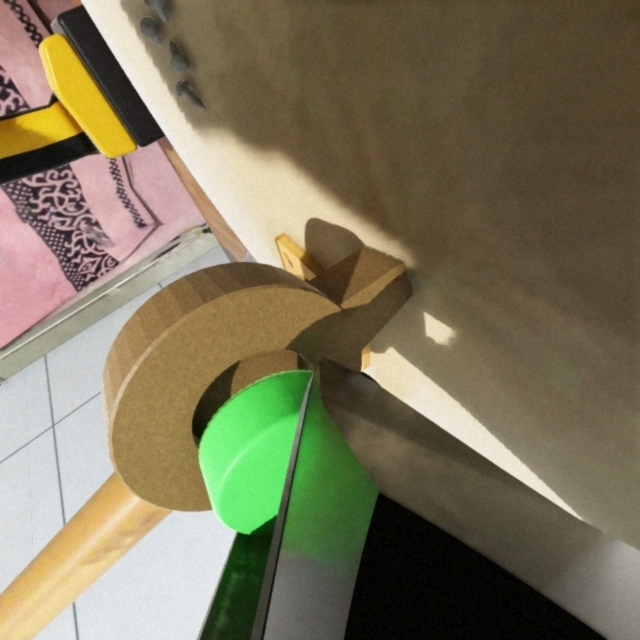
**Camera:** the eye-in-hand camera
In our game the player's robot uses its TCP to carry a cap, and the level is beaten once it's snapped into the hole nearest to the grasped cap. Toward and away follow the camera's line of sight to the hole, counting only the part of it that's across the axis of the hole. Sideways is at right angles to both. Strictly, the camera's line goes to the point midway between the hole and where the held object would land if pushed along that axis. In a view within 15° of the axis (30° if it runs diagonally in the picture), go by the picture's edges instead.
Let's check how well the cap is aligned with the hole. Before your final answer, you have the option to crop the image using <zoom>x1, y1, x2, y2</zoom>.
<zoom>160, 270, 430, 540</zoom>
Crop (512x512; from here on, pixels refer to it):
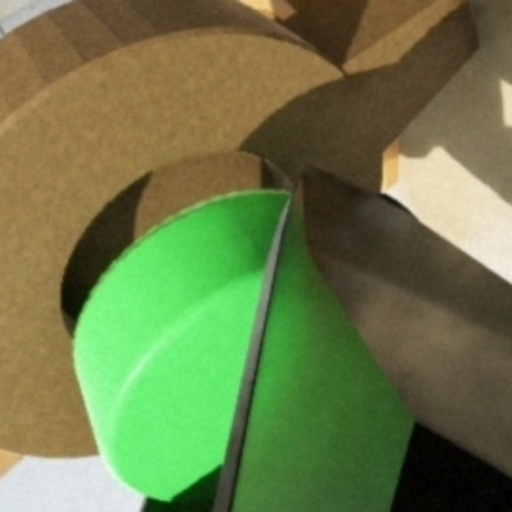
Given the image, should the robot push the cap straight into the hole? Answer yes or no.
No. Tilt the cap's tail end 5.4° to the right, pivoting on its leading end. Shift the cap 5.2 mm away from the viewer. Then push it straight in.
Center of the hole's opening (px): (192, 263)
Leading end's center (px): (223, 309)
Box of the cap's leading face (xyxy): [73, 188, 346, 417]
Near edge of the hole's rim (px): (134, 181)
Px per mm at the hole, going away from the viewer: 5.1
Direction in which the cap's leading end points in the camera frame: [-0.47, -0.46, 0.76]
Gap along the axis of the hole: 13.7 mm
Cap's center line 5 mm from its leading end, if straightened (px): (244, 339)
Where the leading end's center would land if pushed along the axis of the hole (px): (175, 241)
